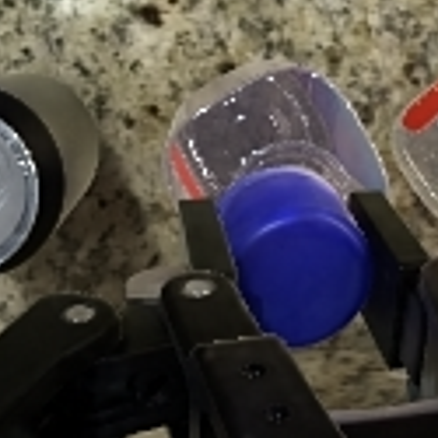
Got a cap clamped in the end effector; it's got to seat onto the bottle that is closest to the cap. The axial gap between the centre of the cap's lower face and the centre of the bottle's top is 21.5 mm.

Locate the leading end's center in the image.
(277, 234)
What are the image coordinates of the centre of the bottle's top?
(299, 219)
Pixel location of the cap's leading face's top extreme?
(282, 166)
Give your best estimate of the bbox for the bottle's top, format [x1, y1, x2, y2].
[246, 166, 352, 270]
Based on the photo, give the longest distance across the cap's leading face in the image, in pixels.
146
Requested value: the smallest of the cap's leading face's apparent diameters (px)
128
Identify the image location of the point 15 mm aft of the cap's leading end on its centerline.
(291, 266)
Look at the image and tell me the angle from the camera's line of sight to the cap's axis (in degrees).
26.8
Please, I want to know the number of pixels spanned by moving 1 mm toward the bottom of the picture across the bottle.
4.1
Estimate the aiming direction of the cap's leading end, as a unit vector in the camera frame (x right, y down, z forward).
[-0.01, -0.26, 0.97]
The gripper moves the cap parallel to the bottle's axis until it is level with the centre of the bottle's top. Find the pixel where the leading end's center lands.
(268, 214)
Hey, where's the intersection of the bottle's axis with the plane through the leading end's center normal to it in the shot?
(312, 240)
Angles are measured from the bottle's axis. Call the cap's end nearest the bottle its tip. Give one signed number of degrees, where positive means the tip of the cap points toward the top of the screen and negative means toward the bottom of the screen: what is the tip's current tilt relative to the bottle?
11.3
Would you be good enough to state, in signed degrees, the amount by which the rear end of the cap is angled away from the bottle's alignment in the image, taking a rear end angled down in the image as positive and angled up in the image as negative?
+11.3°
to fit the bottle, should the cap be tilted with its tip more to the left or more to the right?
right
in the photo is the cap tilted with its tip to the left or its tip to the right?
left
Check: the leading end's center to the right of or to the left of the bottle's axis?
Left
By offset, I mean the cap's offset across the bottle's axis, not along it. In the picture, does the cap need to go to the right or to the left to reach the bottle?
It needs to go to the right.
